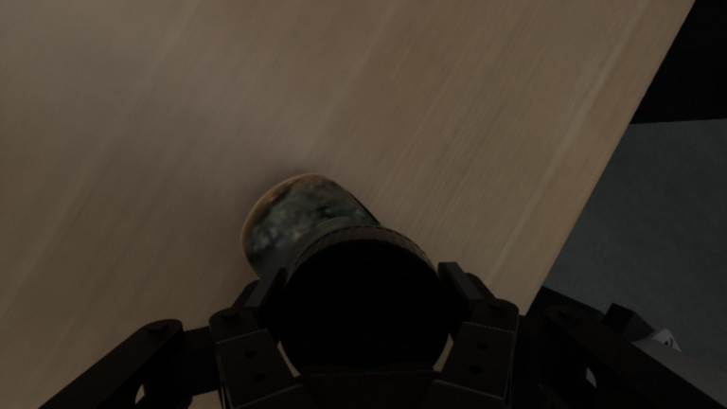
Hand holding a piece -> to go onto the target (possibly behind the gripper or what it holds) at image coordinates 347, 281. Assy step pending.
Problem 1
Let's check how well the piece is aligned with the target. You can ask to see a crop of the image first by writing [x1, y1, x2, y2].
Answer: [180, 129, 460, 409]
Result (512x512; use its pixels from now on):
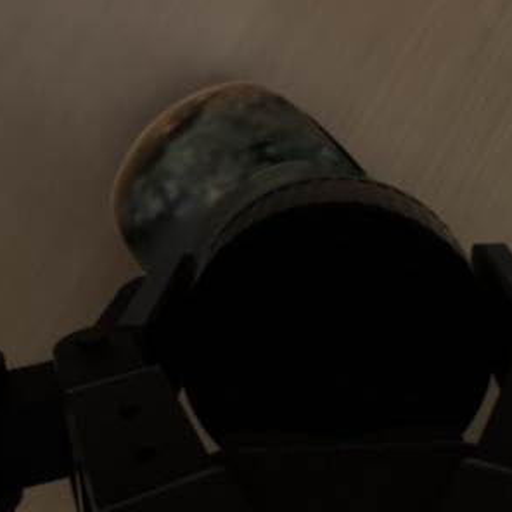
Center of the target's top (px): [306, 278]
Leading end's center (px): [335, 311]
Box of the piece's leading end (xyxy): [195, 175, 475, 436]
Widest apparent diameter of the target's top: 246 px
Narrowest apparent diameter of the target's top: 216 px
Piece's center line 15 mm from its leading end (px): [337, 343]
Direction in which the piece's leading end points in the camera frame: [-0.02, -0.18, 0.98]
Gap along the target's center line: 22 mm
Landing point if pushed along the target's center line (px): [305, 278]

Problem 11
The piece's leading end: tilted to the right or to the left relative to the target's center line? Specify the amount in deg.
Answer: Right, 20°
